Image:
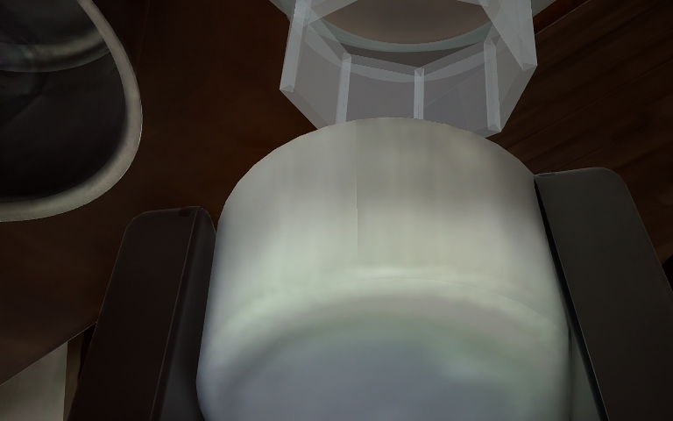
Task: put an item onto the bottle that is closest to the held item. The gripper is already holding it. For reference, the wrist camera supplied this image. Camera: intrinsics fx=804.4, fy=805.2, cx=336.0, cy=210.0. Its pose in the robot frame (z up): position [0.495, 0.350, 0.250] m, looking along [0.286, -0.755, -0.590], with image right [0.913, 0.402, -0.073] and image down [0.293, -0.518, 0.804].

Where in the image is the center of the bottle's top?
(403, 78)

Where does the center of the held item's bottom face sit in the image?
(385, 252)

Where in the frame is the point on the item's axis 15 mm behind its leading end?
(391, 394)

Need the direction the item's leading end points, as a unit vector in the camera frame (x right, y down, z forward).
[0.01, -0.67, 0.74]

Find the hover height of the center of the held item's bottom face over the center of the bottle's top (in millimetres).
16.6 mm

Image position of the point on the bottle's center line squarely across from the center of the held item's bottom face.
(398, 218)

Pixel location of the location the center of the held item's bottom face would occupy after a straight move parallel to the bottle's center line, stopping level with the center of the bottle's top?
(391, 115)

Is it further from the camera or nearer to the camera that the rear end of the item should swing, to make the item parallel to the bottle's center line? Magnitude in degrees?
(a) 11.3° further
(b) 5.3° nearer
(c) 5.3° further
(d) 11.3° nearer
a

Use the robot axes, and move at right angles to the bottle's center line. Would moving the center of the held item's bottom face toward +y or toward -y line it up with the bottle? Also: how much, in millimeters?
+y, 5.2 mm

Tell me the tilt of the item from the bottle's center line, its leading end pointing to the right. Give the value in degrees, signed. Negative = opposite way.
-3.9

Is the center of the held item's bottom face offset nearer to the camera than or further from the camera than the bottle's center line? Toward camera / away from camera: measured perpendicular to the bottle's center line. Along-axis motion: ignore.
Further

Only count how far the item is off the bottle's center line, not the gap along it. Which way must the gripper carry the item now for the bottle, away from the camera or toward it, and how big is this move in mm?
Toward the camera, 5.2 mm.

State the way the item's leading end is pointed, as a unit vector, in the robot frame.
[0.02, -0.21, -0.98]

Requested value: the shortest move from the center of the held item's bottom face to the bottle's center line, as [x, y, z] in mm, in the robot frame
[-1.4, 5.2, 0.0]

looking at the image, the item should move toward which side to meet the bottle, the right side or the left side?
the right side

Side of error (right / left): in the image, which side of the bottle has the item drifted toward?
Left
